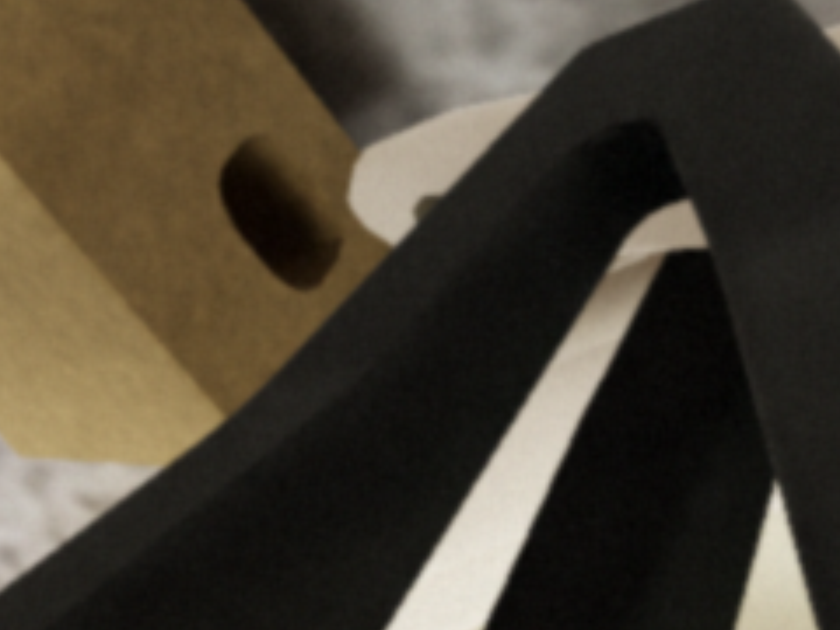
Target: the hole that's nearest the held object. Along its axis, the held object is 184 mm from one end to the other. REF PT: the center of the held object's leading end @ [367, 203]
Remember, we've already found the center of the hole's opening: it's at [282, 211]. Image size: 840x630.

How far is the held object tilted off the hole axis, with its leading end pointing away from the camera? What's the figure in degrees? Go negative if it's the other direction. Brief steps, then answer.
Leading end at [367, 203]
10 mm back along its center line: [459, 189]
If it were straight, that would be at [457, 191]
The difference has a component of 2.3 px away from the camera
At about 9.65 px/mm, that's 2.3 / 9.65 = 0.2 mm
Its rear end leans asin(0.2 / 10) = 1° that way, so its leading end points toward the camera
Answer: -1
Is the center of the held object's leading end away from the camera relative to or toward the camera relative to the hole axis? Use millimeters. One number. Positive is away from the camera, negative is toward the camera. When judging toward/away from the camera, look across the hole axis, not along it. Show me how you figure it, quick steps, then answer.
Leading end at [367, 203], hole at [282, 211]
Gap along the axis ≈ 16.8 mm
Pushed straight in, it lands at [238, 220]
Its miss has a component of 44.8 px toward the camera
Scale that way ≈ 9.22 px/mm
Offset = 44.8 / 9.22 = 4.9 mm
Answer: -4.9
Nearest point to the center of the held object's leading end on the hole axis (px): [412, 194]
